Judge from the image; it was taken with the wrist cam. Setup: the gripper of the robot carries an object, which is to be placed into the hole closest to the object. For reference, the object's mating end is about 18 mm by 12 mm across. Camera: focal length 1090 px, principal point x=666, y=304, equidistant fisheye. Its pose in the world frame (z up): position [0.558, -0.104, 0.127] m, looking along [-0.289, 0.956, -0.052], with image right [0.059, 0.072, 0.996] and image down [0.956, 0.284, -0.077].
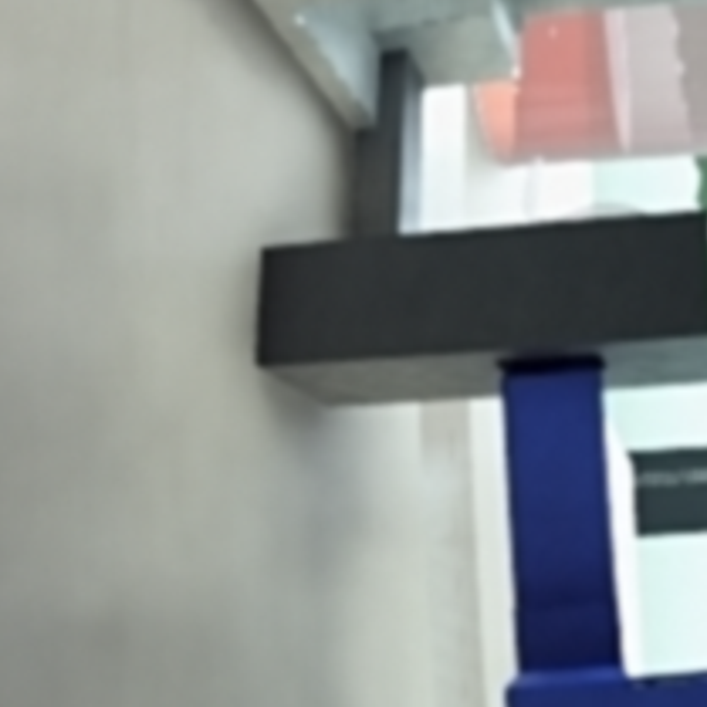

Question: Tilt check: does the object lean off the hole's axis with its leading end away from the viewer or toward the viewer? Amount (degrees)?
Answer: 1° toward

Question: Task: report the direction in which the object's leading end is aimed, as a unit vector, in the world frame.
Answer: [-1.00, -0.03, -0.02]

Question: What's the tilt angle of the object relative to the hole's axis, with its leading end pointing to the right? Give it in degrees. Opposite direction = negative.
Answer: -1

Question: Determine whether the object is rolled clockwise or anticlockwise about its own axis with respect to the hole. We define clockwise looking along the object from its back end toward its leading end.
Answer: Clockwise

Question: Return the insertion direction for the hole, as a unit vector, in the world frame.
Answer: [-1.00, 0.00, 0.00]

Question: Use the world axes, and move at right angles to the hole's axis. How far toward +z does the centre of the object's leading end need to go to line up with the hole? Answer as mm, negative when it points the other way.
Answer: 0.0

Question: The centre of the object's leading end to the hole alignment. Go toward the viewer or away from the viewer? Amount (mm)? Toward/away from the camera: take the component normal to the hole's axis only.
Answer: Unclear from this view: somewhere between 2.0 mm toward and 9.0 mm away. A closer look or another angle would help.
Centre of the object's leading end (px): x=551, y=376
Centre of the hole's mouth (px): x=551, y=365
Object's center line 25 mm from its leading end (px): x=560, y=514
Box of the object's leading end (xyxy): [499, 366, 602, 385]
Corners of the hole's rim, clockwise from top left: x=491, y=360, x=600, y=352, x=608, y=370, x=506, y=377
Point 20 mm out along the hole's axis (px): x=555, y=474
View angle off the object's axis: 78°
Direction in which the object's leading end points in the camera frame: [-0.08, -0.96, 0.26]
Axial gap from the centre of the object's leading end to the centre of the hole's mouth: 1.9 mm
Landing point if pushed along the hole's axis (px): x=551, y=365
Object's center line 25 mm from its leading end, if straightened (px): x=557, y=513
